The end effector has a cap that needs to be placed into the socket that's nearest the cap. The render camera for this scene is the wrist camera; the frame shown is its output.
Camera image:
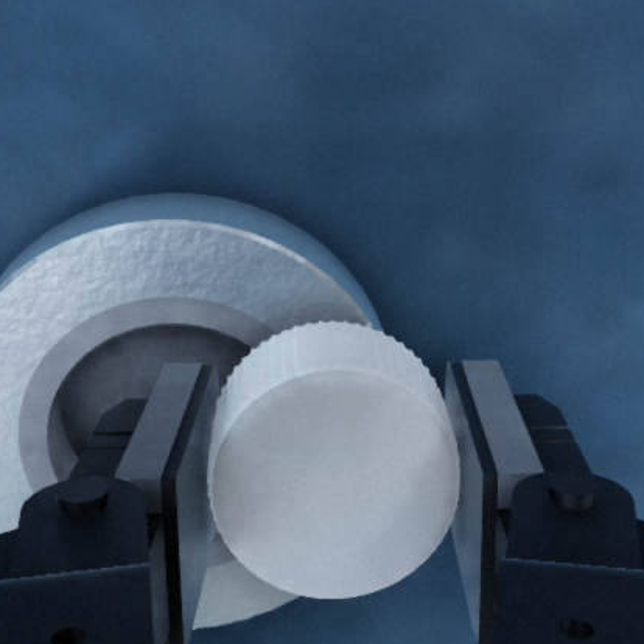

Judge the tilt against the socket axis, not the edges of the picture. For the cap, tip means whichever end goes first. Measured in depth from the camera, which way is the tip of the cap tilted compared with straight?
Away from the camera
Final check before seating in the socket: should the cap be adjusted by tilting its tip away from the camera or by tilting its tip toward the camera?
It should be adjusted by tilting its tip 6° toward the camera.
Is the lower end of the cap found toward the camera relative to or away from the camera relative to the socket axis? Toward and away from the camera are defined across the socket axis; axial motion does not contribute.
toward
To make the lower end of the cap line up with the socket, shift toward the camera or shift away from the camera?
away
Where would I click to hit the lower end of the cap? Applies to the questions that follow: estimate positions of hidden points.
(330, 432)
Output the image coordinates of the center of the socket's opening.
(175, 439)
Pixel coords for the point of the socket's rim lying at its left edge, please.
(46, 438)
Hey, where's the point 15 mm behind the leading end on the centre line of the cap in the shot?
(335, 479)
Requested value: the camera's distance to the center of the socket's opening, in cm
16.7 cm
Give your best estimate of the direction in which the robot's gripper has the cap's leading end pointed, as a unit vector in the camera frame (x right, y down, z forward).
[-0.07, -0.21, 0.97]
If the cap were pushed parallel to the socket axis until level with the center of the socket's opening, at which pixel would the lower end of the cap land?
(327, 408)
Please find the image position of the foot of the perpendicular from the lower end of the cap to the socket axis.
(170, 465)
